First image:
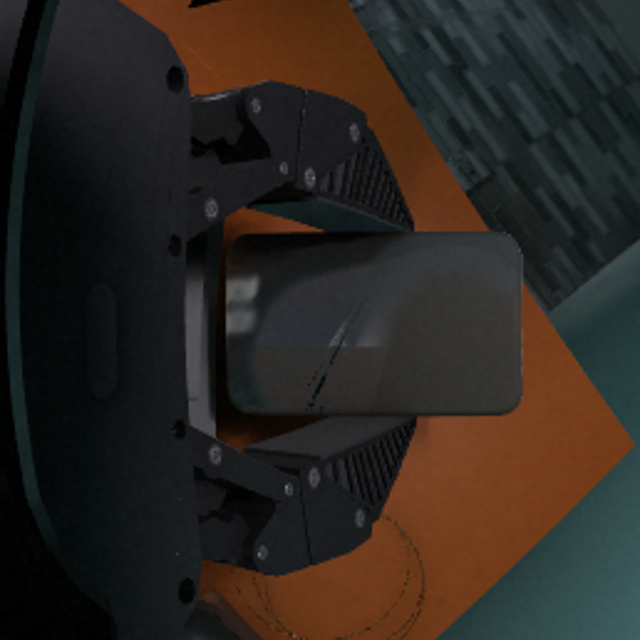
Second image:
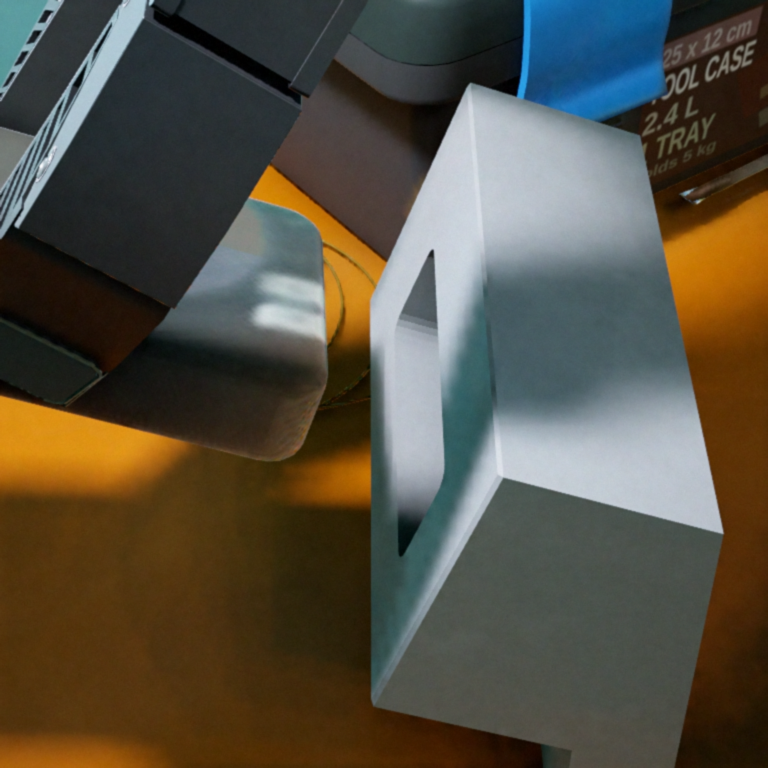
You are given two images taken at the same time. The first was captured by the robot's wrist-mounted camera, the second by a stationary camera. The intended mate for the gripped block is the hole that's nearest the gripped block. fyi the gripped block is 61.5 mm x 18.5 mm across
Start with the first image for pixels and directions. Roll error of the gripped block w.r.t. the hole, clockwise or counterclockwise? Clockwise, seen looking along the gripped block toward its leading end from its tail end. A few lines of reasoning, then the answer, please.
Across its leading end, its midline runs from [234, 245] to [235, 401]
Matched to the hole, that would run from [238, 247] to [232, 402]
So it's rolled about 7° counterclockwise
=> counterclockwise
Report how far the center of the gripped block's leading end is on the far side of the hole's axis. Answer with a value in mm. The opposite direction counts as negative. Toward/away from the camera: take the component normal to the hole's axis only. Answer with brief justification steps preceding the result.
The first image: leading end at [233, 323], hole at [188, 309]
The second image: leading end at [313, 337], hole at [417, 394]
Let g be the gap along the axis, d the offset away from the first image's camera, and s the offset downward in the first image
s ≈ 4.7 mm
In the first image it looks 16.9 mm out along the axis: 0.88 g + 0.48 d - 0.01 s = 16.9
In the second image it looks -5.3 mm across the axis (down is positive): 0.85 d - 0.53 s = -5.3
Solving: g = 21.1 mm, d = -3.3 mm
=> -3.3
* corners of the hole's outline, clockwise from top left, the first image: [183, 214], [208, 230], [199, 400], [172, 400]
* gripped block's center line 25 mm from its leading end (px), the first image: [295, 324]
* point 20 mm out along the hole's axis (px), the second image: [314, 367]
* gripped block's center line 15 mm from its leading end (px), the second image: [234, 316]
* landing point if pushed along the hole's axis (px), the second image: [421, 366]
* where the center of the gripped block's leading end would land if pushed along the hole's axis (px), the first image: [184, 323]
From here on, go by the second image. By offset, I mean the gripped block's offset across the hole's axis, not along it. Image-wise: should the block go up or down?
Down
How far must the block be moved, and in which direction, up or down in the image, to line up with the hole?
5.3 mm down
